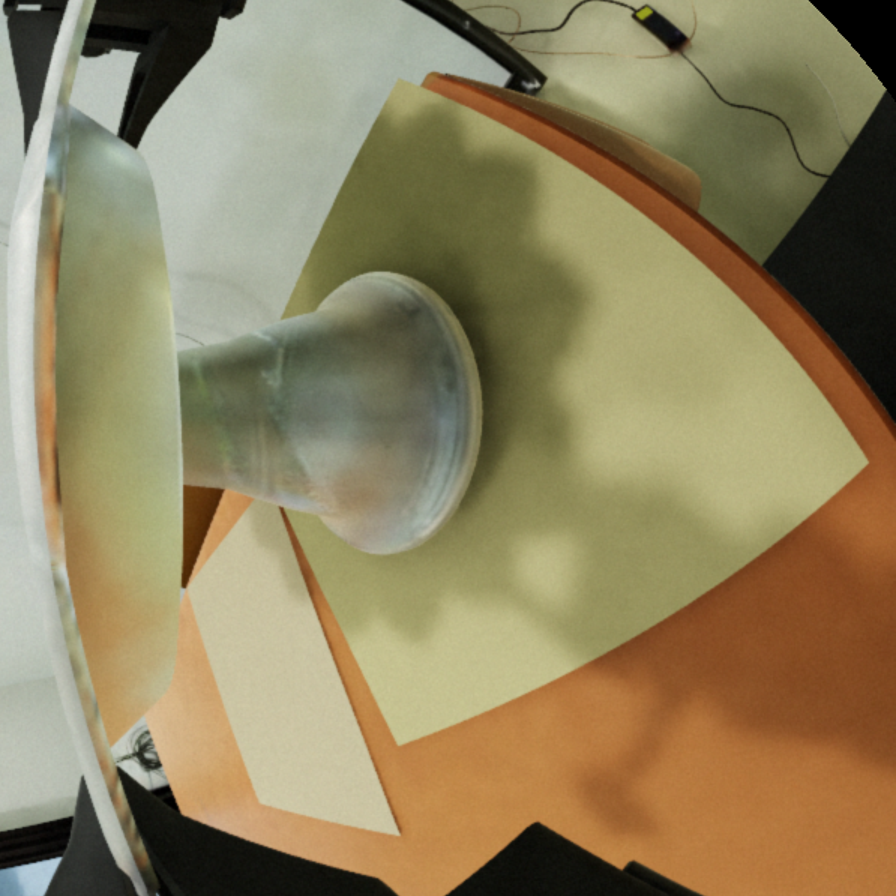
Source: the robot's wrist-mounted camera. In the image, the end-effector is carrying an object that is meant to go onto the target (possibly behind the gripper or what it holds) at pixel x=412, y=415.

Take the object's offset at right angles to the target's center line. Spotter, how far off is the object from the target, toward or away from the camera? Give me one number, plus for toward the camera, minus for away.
-17.5 mm
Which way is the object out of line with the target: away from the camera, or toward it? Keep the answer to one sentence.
It is out of line away from the camera.
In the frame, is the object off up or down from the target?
up
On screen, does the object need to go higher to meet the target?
No
